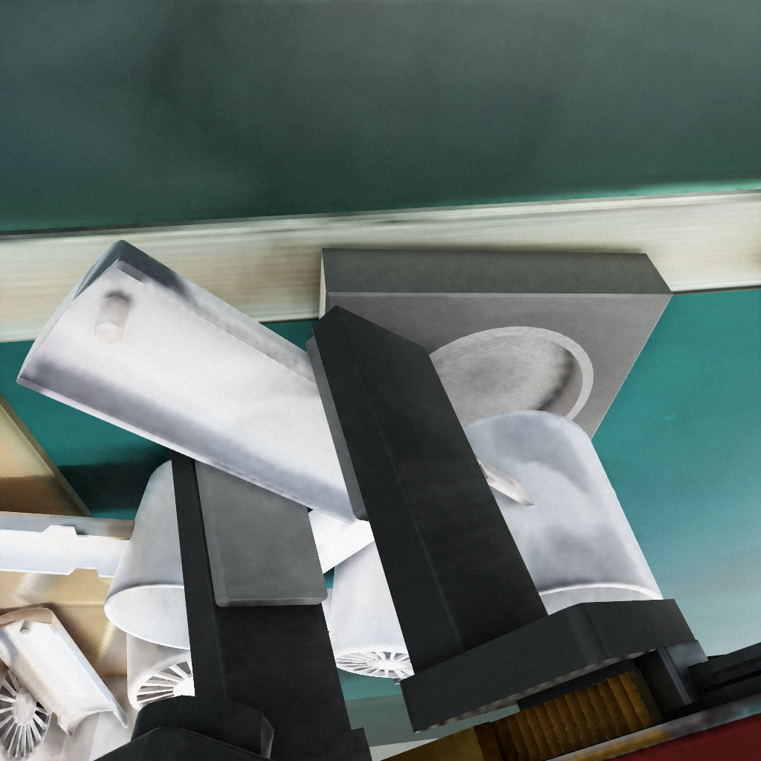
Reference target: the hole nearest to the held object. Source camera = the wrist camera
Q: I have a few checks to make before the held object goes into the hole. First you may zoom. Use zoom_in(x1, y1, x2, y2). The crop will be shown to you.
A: zoom_in(320, 150, 710, 540)
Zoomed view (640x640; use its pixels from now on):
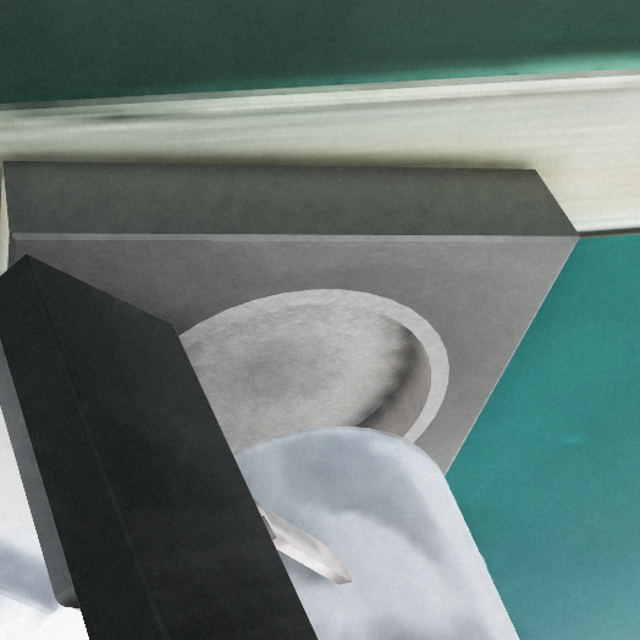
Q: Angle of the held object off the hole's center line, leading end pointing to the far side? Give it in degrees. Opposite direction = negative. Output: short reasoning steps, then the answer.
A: Leading end at [297, 516]
20 mm back along its center line: [325, 608]
If it were straight, that would be at [325, 609]
The difference has a component of 0.8 px to the near side
At about 2.67 px/mm, that's 0.8 / 2.67 = 0.3 mm
Its back end leans asin(0.3 / 20) = 1° that way, so its leading end points to the far side
So: 1
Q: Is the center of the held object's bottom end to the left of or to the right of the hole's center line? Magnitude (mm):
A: Left, 3.3 mm
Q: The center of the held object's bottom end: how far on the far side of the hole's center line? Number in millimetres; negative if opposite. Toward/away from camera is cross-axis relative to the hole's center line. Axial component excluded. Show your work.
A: Leading end at [297, 516], hole at [283, 412]
Gap along the axis ≈ 22.4 mm
Pushed straight in, it lands at [271, 427]
Its miss has a component of 10.8 px to the far side
Scale that way ≈ 3.0 px/mm
Offset = 10.8 / 3.0 = 3.6 mm
So: 3.6
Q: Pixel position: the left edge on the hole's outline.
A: [141, 453]
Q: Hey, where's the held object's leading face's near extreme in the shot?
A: [270, 432]
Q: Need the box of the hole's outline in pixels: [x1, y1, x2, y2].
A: [136, 303, 431, 499]
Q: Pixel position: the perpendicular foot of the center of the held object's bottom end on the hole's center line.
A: [311, 502]
